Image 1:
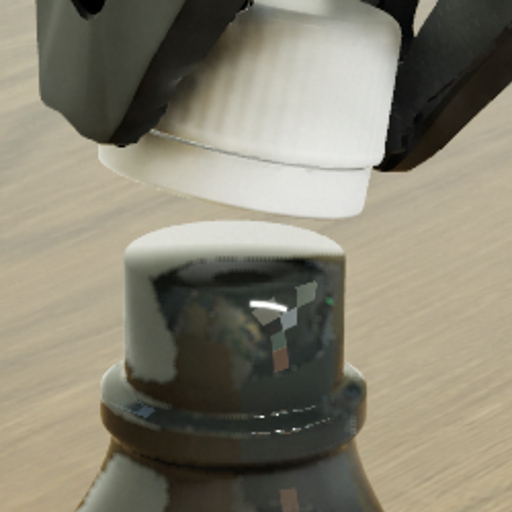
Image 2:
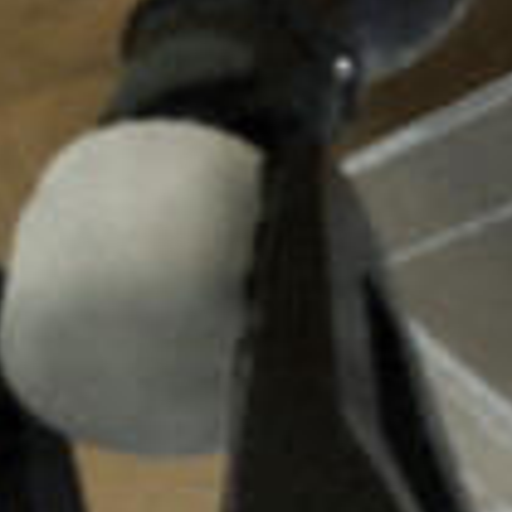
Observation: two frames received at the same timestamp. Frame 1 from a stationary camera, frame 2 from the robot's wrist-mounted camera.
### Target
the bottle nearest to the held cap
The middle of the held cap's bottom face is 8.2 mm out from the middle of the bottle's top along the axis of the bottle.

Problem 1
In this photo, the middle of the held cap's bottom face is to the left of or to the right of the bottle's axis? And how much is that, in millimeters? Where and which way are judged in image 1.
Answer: 0.6 mm left
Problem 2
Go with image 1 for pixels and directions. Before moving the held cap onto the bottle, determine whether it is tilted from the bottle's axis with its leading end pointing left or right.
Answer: Left
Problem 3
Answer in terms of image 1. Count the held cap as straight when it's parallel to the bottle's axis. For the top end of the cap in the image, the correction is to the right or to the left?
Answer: left
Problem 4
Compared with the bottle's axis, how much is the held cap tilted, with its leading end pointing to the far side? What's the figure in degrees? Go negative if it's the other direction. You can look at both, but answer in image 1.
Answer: -9
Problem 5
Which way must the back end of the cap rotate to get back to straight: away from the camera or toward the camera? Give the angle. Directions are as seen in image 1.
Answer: Toward the camera, 9°
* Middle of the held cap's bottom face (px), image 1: (229, 185)
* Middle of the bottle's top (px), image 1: (234, 256)
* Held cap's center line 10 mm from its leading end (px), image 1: (248, 95)
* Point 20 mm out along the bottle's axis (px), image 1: (235, 78)
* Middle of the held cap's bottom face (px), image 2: (170, 223)
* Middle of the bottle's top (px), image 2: (199, 166)
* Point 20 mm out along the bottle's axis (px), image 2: (139, 306)
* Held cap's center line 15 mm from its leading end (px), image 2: (153, 328)
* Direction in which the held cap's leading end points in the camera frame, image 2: [0.14, -0.71, 0.69]
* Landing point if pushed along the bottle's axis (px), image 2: (193, 168)
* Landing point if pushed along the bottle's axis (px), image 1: (229, 258)
